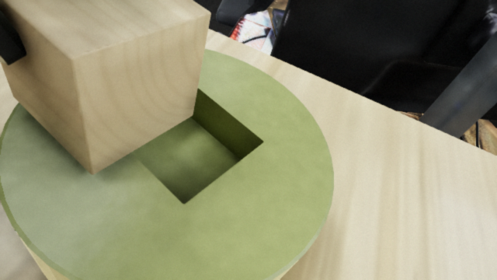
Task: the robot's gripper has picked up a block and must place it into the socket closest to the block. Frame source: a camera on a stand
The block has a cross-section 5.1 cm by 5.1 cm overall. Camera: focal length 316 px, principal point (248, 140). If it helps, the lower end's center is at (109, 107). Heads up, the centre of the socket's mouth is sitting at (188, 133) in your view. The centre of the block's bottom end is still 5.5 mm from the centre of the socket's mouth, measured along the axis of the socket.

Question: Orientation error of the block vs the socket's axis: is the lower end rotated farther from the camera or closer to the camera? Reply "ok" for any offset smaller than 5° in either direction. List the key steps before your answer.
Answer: Lower end at (109, 107)
30 mm back along its center line: (104, 47)
If it were straight, that would be at (103, 47)
The difference has a component of 0.2 px farther from the camera
At about 1.63 px/mm, that's 0.2 / 1.63 = 0.1 mm
Its tail end leans asin(0.1 / 30) = 0° that way
Answer: ok
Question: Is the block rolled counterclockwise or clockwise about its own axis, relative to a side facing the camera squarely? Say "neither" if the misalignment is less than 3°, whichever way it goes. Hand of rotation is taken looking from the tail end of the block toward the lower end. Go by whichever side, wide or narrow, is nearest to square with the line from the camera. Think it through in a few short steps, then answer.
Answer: Across its lower end, its midline runs from (50, 134) to (156, 85)
Square to the camera, that would run from (40, 109) to (169, 105)
So it's rolled about 33° counterclockwise
Answer: Counterclockwise
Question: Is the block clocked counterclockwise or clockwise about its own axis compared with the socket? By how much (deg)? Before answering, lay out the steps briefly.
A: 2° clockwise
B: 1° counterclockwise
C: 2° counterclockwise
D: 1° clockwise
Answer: Across its lower end, its midline runs from (50, 134) to (156, 85)
Matched to the socket, that would run from (49, 133) to (157, 86)
So it's rolled about 2° counterclockwise
Answer: C
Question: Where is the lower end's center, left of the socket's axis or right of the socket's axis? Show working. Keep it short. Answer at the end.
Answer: Lower end at (109, 107), socket at (188, 133)
Gap along the axis ≈ 5.5 mm
Pushed straight in, it lands at (110, 116)
Its miss has a component of 78.3 px left
Scale that way ≈ 2.32 px/mm
Offset = 78.3 / 2.32 = 33.8 mm
Answer: Left
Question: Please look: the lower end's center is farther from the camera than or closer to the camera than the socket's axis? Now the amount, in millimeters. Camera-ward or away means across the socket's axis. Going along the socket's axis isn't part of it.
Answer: 8.8 mm farther
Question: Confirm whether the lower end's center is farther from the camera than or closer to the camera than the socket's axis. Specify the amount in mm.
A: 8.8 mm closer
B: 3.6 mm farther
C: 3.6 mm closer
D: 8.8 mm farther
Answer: D
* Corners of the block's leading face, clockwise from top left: (12, 97), (121, 57), (193, 115), (92, 176)
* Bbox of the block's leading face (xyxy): [12, 57, 193, 176]
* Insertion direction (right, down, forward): [-0.25, 0.64, 0.72]
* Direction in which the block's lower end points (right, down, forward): [-0.25, 0.65, 0.72]
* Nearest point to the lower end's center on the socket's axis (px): (189, 125)
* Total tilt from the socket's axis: 1°
